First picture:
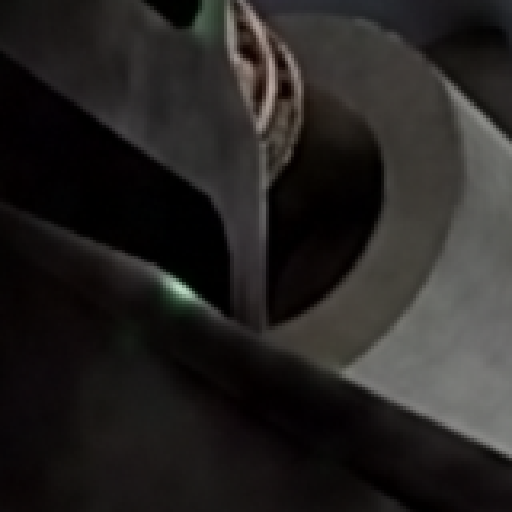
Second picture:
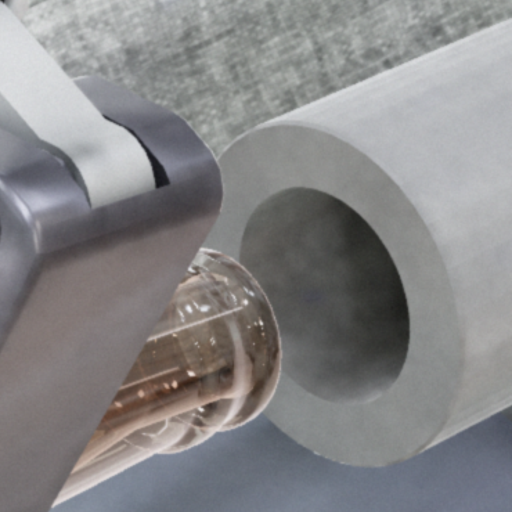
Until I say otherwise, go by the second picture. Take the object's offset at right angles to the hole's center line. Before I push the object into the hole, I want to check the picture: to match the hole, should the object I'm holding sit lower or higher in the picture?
lower
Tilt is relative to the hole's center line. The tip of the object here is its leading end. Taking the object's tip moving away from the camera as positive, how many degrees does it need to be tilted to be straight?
-3°
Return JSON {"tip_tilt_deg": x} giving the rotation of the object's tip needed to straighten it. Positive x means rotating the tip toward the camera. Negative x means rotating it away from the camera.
{"tip_tilt_deg": 3}
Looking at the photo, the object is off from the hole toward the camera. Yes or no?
No
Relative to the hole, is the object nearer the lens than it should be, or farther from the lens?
Farther
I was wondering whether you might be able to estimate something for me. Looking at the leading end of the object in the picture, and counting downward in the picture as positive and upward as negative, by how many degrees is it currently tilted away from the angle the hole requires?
+5°
